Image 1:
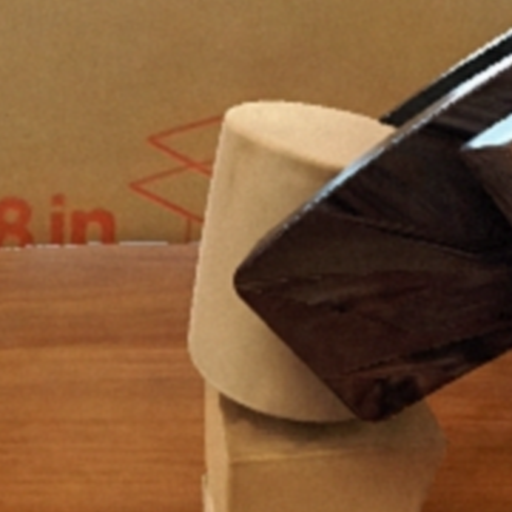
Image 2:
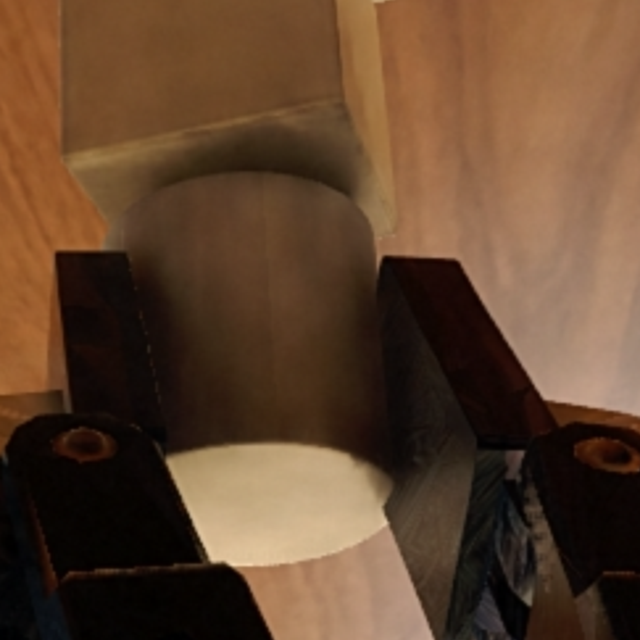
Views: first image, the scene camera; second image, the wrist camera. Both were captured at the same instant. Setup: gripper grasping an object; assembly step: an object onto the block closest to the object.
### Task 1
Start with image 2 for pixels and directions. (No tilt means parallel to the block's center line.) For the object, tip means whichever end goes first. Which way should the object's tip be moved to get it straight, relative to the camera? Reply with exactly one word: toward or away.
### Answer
toward

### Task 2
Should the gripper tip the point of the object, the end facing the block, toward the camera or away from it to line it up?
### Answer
Toward the camera

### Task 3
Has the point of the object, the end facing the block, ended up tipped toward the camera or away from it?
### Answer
Away from it

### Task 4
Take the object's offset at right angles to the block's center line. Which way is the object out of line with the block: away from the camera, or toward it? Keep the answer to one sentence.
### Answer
It is out of line away from the camera.
